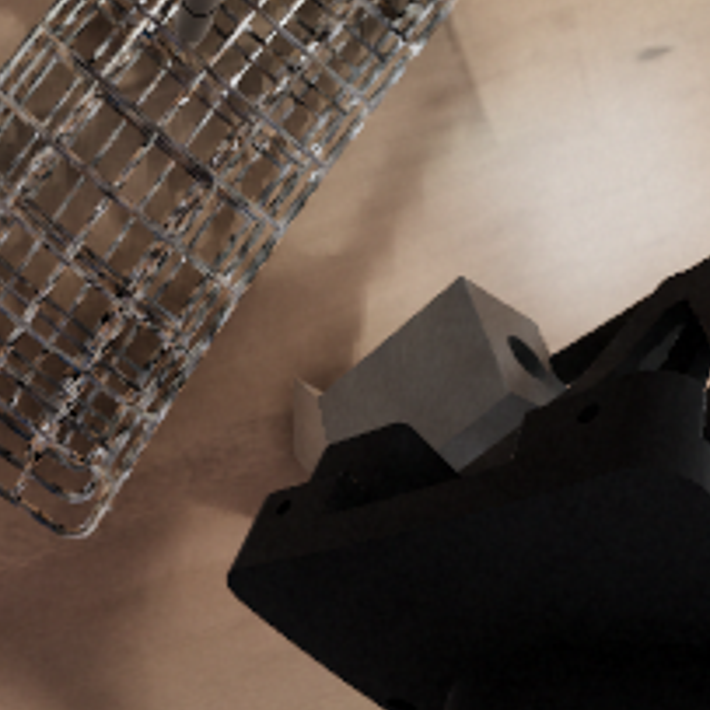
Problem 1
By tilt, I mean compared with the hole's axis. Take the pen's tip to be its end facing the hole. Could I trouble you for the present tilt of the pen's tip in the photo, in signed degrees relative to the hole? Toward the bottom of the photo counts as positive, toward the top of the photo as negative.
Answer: -8°
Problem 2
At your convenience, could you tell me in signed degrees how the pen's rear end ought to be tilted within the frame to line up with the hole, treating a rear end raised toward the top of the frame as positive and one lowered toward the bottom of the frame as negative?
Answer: +8°
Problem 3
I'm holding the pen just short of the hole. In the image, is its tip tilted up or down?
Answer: Up
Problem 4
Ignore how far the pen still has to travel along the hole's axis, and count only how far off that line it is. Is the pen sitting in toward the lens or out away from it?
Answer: out
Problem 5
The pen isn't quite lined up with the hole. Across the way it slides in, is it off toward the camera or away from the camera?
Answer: away
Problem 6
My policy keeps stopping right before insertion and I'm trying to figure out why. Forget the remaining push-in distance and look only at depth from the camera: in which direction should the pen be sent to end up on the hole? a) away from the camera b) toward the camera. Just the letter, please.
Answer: b
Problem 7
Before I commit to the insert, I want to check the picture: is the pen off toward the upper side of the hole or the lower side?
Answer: It's off toward the lower side in the picture.
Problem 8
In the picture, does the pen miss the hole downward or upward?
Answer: It misses downward in the picture.
